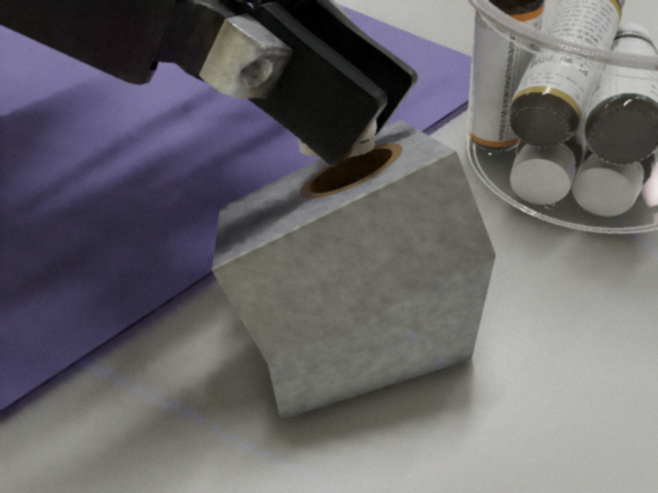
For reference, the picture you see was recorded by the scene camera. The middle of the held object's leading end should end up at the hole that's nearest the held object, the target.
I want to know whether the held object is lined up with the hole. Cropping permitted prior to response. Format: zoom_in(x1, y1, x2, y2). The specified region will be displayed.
zoom_in(240, 80, 390, 230)
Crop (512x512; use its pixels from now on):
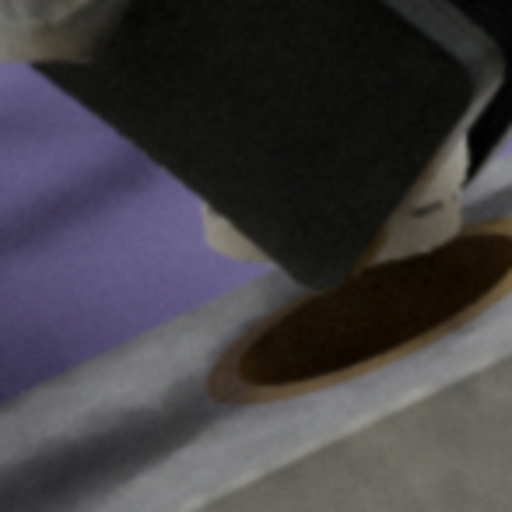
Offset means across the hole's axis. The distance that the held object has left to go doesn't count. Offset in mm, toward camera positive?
-6.7 mm
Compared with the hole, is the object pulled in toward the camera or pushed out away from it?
Pushed out
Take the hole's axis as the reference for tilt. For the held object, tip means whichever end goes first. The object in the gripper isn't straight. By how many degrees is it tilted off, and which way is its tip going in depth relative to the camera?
3°, tip away from the camera
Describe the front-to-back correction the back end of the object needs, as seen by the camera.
Leaning away from the camera
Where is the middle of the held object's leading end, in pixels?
(332, 231)
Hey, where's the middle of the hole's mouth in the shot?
(377, 307)
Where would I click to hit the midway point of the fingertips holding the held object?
(482, 132)
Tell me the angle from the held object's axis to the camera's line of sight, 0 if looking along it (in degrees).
75
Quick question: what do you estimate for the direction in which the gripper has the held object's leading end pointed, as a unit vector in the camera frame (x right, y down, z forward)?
[0.05, 0.91, 0.42]
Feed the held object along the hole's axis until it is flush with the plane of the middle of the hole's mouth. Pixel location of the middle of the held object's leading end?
(360, 291)
